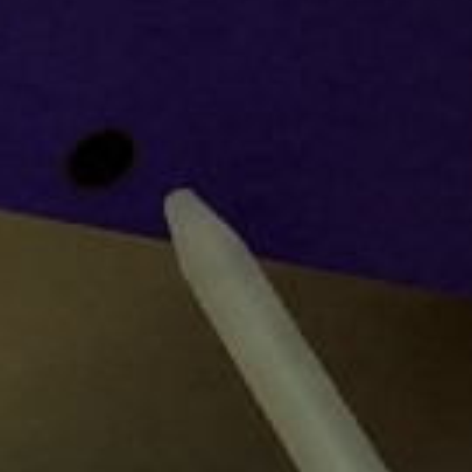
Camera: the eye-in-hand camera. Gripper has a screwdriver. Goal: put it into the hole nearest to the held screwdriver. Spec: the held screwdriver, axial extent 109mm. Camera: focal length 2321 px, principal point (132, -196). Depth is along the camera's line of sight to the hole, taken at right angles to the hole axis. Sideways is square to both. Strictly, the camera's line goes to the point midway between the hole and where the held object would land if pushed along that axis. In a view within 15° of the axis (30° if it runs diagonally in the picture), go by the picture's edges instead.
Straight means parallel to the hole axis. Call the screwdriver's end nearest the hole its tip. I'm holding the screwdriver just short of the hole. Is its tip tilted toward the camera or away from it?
Toward the camera.

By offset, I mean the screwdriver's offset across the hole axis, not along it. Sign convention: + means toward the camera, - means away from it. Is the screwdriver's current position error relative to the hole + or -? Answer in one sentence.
The error is +.

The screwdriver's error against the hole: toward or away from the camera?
Toward

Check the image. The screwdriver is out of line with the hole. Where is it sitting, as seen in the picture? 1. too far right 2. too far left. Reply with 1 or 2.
1
